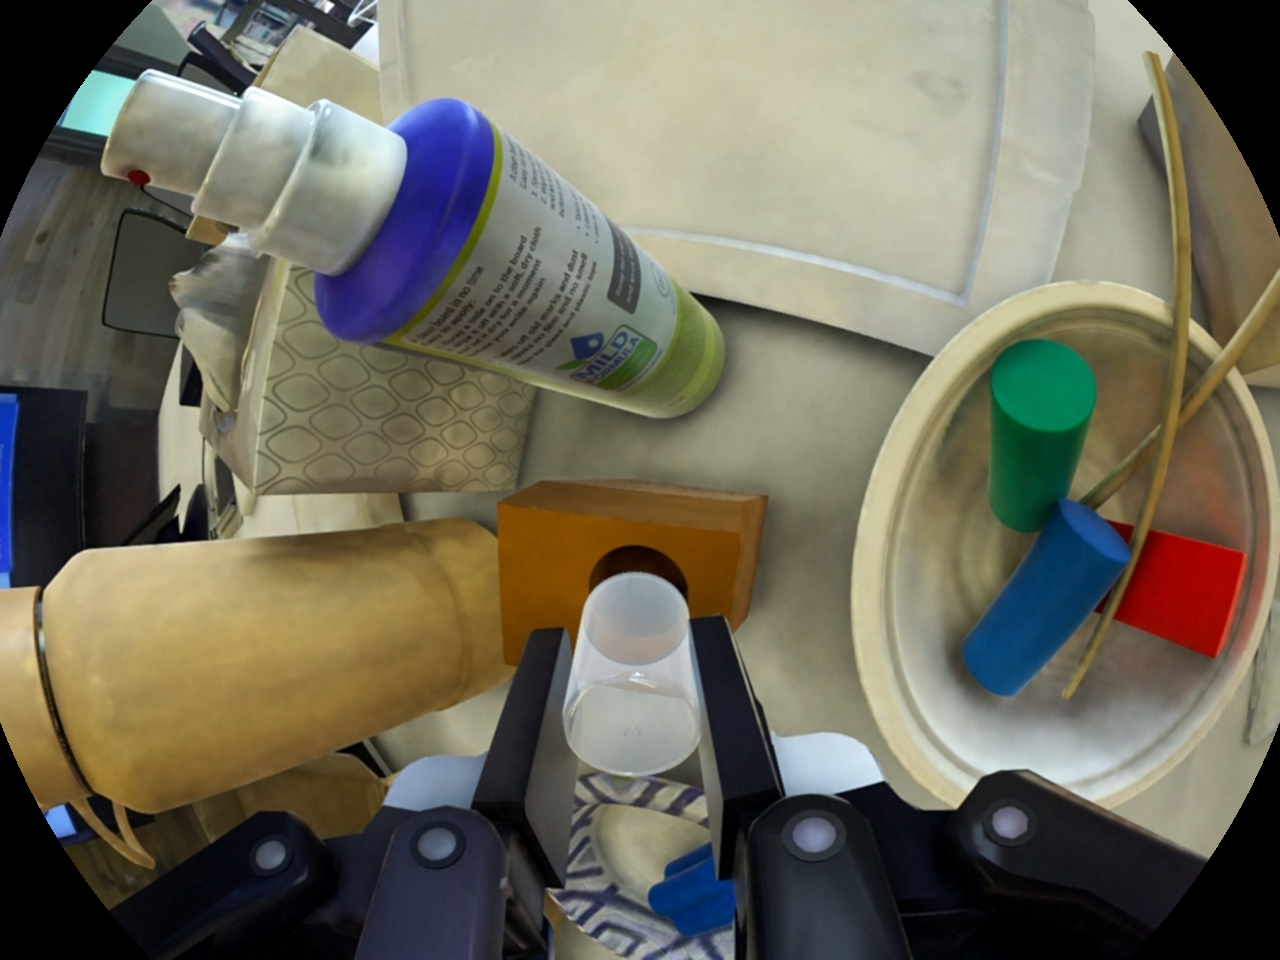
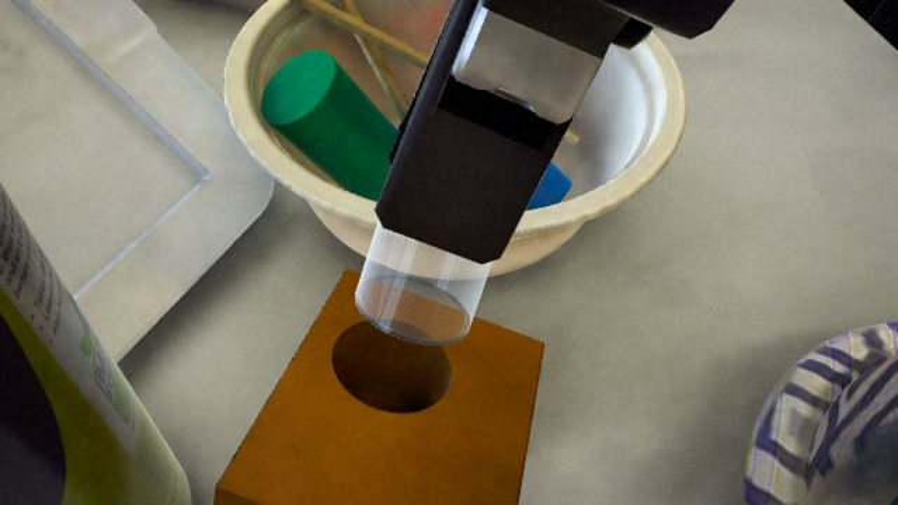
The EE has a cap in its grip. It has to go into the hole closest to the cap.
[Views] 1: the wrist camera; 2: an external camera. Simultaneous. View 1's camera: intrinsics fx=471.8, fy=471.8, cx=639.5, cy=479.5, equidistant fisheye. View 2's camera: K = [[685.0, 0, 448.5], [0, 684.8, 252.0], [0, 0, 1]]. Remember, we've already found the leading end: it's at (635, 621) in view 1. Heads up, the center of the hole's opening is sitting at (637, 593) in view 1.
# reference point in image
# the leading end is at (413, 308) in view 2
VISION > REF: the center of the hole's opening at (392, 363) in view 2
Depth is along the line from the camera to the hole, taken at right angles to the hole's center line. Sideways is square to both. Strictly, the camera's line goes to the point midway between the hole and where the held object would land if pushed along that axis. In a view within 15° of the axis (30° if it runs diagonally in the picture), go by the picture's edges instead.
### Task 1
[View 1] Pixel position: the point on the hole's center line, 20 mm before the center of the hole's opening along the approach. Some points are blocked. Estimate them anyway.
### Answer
(617, 632)
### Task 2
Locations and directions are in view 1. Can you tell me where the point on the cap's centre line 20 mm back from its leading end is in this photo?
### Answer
(634, 671)
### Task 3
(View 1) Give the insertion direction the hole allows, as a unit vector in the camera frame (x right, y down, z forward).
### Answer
[0.20, -0.19, 0.96]
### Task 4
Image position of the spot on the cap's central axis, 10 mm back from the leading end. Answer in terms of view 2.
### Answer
(427, 264)
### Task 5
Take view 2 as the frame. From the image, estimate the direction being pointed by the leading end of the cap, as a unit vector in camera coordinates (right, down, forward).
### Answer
[-0.29, 0.85, 0.43]
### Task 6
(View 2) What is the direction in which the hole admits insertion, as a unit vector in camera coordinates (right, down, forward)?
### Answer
[-0.28, 0.75, 0.60]
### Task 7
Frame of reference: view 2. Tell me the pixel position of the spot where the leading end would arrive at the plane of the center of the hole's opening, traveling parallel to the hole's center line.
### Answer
(397, 355)
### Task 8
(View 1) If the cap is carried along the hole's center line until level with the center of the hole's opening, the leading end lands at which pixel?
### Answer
(647, 595)
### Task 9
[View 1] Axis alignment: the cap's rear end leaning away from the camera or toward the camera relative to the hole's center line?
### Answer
Toward
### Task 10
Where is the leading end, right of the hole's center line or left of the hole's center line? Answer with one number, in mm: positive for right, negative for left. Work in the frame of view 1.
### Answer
2
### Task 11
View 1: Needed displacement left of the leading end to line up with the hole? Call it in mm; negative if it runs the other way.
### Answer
2
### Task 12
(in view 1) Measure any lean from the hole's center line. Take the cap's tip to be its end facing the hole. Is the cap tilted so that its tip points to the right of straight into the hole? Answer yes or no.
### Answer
no
